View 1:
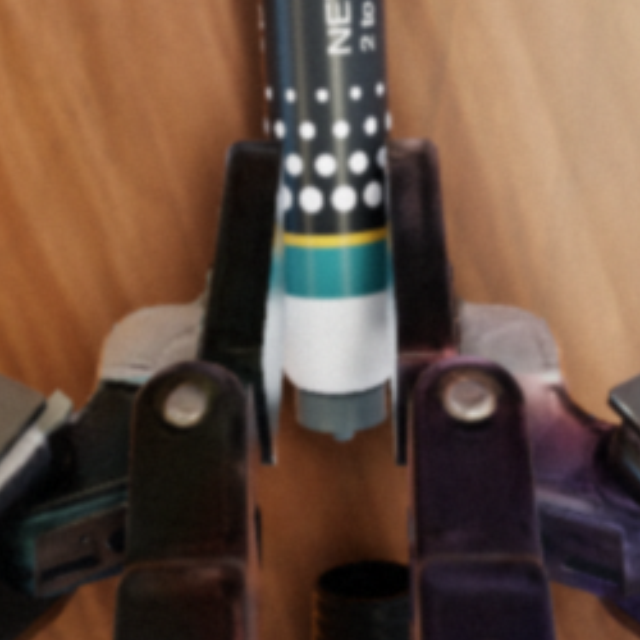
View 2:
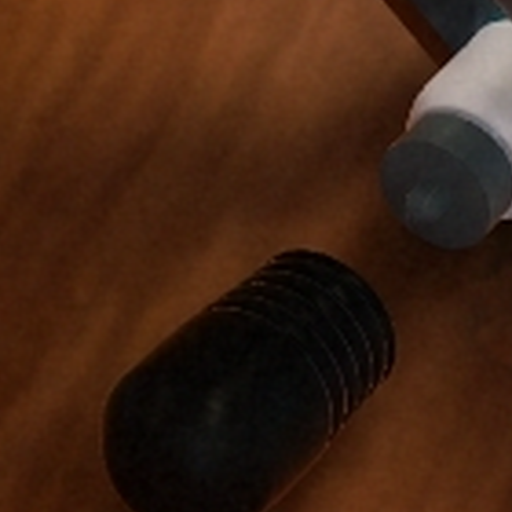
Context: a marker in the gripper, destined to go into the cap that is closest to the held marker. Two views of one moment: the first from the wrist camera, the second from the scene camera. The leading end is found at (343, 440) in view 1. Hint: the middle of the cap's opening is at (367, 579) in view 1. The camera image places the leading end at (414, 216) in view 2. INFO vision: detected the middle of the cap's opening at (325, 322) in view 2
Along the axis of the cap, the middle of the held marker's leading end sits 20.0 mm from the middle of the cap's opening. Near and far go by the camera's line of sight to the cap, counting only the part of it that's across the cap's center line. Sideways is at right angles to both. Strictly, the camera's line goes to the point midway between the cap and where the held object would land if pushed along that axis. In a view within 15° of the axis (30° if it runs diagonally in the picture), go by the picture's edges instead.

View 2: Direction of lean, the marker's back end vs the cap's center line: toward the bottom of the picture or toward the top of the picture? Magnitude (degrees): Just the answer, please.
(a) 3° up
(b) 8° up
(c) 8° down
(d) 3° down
a
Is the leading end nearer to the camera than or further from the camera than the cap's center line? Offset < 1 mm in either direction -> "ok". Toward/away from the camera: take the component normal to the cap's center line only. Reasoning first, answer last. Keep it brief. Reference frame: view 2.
View 2: leading end at (414, 216), cap at (325, 322)
View 1: leading end at (343, 440), cap at (367, 579)
Let g be the gap along the axis, d the offset away from view 2's camera, and s the offset downward in view 2
s ≈ -1.7 mm
In view 2 it looks 13.3 mm out along the axis: 0.73 g - 0.68 d = 13.3
In view 1 it looks 18.8 mm out along the axis: 0.93 g + 0.32 d + 0.19 s = 18.8
Solving: g = 19.9 mm, d = 1.8 mm
Answer: Further
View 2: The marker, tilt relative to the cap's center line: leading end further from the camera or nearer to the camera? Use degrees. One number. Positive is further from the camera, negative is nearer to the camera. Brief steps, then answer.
Leading end at (414, 216)
10 mm back along its center line: (467, 160)
If it were straight, that would be at (466, 168)
The difference has a component of 6.4 px nearer to the camera
At about 7.47 px/mm, that's 6.4 / 7.47 = 0.9 mm
Its back end leans asin(0.9 / 10) = 5° that way, so its leading end points further from the camera
Answer: 5
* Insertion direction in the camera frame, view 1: [0.05, 0.99, 0.09]
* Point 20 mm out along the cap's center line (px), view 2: (436, 219)
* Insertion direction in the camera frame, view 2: [-0.60, 0.53, -0.60]
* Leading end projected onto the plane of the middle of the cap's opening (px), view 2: (302, 318)
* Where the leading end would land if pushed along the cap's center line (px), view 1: (350, 578)
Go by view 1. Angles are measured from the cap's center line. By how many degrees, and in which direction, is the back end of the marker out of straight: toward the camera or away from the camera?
6°, toward the camera
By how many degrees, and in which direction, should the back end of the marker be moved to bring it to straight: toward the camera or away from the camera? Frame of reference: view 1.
6°, away from the camera
